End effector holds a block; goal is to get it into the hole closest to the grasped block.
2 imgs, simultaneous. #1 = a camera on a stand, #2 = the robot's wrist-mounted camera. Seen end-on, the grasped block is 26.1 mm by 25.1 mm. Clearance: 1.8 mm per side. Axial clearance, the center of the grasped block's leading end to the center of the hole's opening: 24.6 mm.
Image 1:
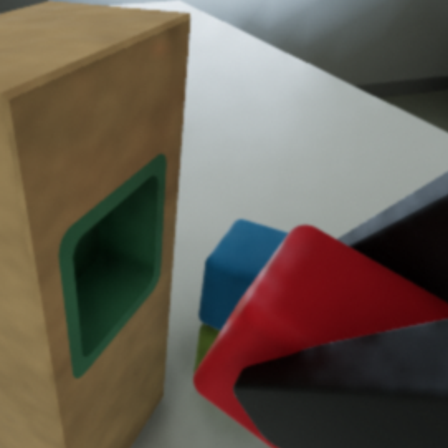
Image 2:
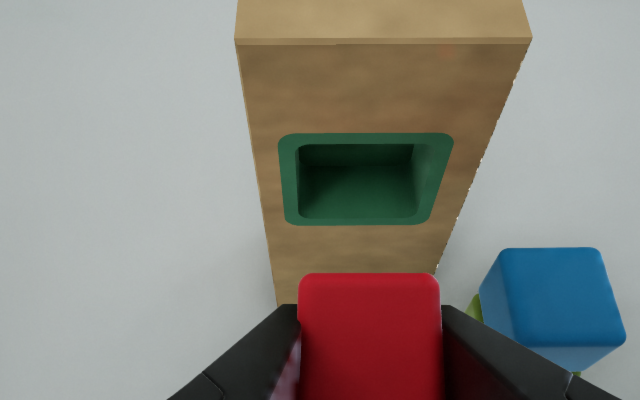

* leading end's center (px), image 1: (241, 302)
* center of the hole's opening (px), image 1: (121, 265)
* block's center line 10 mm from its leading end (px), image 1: (296, 338)
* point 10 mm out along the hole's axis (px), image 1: (165, 283)
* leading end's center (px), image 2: (365, 280)
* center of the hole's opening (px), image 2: (361, 184)
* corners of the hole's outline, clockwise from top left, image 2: (294, 144), (437, 143), (415, 218), (298, 218)
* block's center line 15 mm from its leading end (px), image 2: (366, 359)
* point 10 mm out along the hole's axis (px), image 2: (363, 223)
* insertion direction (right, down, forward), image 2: [-0.01, -0.85, 0.53]
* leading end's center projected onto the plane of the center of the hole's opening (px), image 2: (359, 176)
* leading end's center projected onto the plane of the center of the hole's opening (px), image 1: (119, 254)

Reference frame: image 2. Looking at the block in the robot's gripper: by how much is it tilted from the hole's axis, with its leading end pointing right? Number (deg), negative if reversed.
2

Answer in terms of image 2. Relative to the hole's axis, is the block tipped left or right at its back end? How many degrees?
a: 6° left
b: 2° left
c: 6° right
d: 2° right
b

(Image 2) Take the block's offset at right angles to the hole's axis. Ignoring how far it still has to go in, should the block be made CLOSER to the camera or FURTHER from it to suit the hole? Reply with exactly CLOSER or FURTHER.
FURTHER

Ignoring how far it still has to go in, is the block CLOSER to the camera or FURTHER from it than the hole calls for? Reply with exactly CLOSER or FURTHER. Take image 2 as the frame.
CLOSER

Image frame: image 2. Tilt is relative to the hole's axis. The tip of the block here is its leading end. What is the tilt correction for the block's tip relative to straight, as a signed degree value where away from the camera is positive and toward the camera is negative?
+17°

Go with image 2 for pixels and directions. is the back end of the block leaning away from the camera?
yes

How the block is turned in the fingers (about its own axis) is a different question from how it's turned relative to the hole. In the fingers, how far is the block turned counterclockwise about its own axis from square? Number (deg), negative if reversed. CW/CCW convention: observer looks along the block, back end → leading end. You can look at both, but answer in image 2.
2

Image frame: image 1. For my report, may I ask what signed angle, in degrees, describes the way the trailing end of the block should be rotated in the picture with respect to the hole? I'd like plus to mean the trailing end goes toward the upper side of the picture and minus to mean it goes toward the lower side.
+12°

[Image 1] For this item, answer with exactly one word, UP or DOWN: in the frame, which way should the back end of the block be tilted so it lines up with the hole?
UP
